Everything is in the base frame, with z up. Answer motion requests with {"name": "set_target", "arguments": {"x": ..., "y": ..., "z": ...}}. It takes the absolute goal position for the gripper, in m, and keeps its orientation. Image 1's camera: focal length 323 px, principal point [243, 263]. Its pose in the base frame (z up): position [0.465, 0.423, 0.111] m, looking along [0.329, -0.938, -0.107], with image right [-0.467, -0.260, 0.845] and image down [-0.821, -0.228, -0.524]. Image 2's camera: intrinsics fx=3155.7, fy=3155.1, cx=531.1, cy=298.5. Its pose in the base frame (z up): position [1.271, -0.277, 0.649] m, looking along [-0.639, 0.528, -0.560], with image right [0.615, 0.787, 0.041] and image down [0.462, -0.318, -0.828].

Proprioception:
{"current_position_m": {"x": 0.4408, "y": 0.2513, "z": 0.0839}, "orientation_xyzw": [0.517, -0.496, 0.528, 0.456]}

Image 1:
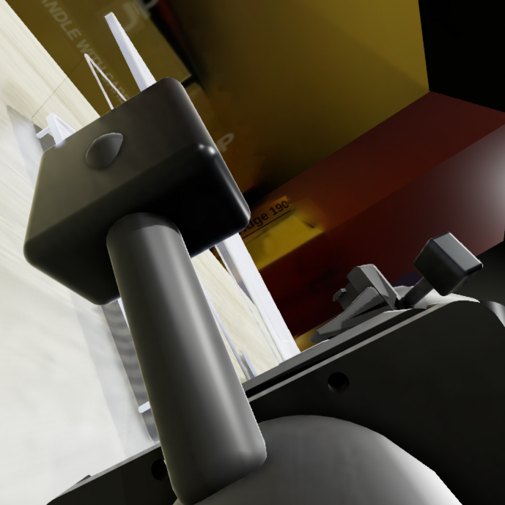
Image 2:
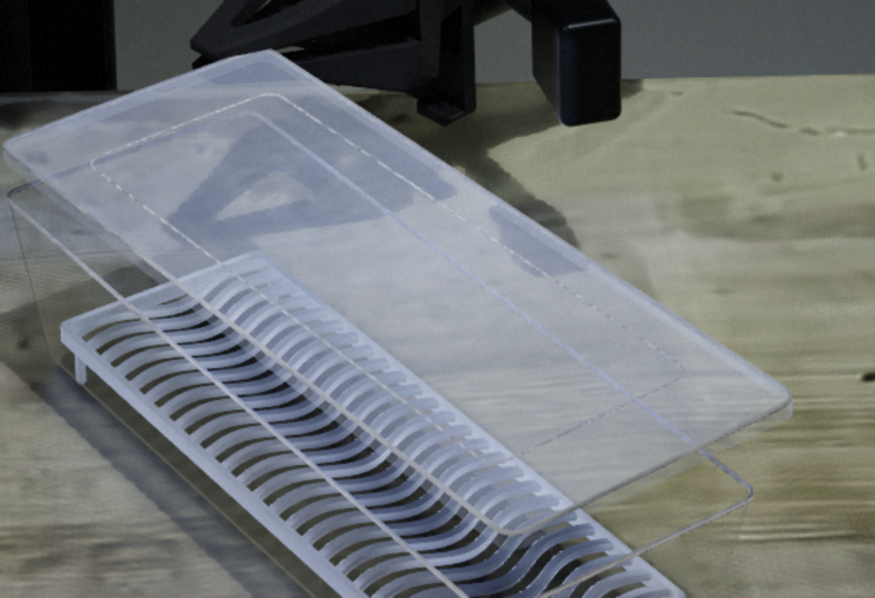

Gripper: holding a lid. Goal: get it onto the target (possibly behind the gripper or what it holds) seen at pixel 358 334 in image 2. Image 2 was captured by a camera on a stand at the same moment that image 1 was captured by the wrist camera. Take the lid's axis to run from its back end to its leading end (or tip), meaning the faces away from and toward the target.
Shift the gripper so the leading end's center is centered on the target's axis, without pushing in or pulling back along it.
{"name": "set_target", "arguments": {"x": 0.4421, "y": 0.2449, "z": 0.0839}}
